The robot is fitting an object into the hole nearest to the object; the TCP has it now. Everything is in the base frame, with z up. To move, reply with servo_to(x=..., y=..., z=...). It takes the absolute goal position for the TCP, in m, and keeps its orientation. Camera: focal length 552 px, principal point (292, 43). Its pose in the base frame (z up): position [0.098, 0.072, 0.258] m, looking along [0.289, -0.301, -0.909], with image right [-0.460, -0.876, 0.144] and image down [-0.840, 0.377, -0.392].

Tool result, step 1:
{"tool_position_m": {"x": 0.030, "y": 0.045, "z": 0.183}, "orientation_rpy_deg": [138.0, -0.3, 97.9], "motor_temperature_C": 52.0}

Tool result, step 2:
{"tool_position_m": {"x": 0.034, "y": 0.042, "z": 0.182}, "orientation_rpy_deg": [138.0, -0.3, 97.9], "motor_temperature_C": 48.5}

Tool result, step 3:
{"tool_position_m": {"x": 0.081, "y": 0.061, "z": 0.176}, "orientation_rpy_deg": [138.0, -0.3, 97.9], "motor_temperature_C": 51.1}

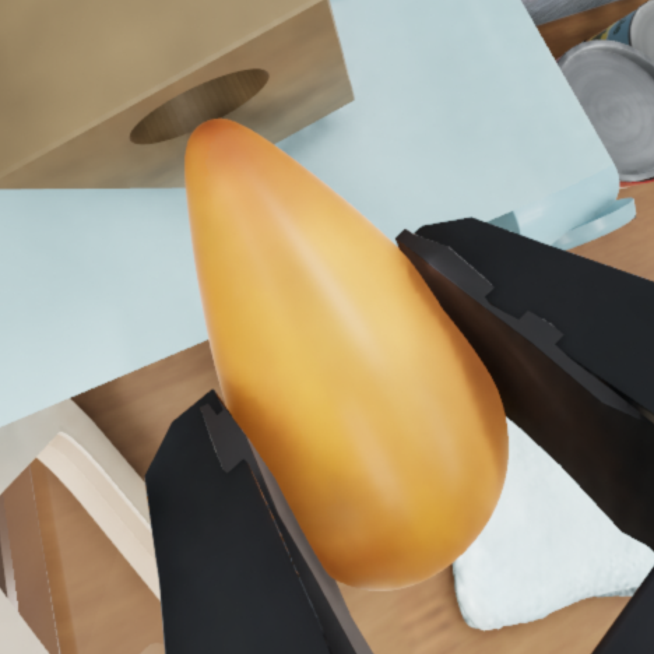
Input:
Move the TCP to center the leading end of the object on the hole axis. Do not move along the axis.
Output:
servo_to(x=0.081, y=0.061, z=0.180)
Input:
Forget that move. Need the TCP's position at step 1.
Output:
{"x": 0.030, "y": 0.045, "z": 0.183}
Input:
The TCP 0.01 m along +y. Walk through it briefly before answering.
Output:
Now at {"x": 0.081, "y": 0.061, "z": 0.176}
Move by {"x": 0.000, "y": 0.010, "z": 0.000}
x: 0.081 + 0.000 = 0.081
y: 0.061 + 0.010 = 0.071
z: 0.176 + 0.000 = 0.176
Answer: servo_to(x=0.081, y=0.071, z=0.176)
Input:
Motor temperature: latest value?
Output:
51.1 C
